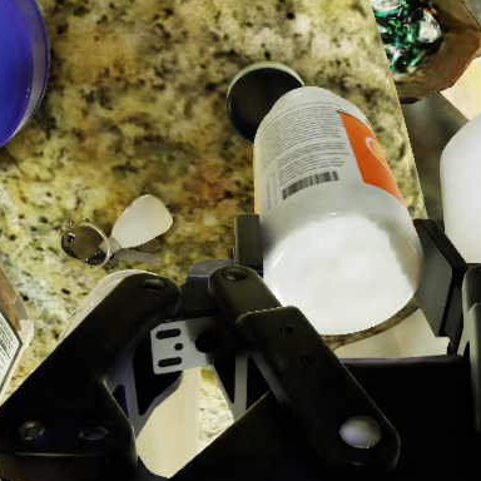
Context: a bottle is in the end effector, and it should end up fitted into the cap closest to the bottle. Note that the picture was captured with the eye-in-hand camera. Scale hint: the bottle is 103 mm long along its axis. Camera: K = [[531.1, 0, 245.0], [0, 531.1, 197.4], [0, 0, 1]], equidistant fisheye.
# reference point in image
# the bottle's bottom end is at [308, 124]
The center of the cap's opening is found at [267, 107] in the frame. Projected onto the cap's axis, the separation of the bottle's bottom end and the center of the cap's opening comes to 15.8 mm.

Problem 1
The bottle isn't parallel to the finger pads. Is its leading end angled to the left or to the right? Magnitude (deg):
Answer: 0°

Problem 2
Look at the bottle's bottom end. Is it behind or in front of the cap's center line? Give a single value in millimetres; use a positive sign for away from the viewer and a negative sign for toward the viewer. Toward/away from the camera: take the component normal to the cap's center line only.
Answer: 5.5

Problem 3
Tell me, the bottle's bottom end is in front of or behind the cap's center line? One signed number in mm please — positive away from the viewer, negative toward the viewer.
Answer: 5.5

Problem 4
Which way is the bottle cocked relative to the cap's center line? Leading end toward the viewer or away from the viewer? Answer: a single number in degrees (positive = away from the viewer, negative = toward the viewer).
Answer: -5

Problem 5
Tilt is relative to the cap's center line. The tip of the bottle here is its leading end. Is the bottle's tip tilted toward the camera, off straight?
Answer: Yes.
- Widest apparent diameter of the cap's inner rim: 78 px
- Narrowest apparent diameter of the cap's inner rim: 73 px
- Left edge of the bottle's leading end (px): [268, 130]
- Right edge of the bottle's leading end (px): [348, 118]
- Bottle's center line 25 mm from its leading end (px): [314, 150]
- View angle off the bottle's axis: 27°
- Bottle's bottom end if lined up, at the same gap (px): [268, 119]
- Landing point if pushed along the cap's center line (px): [305, 112]
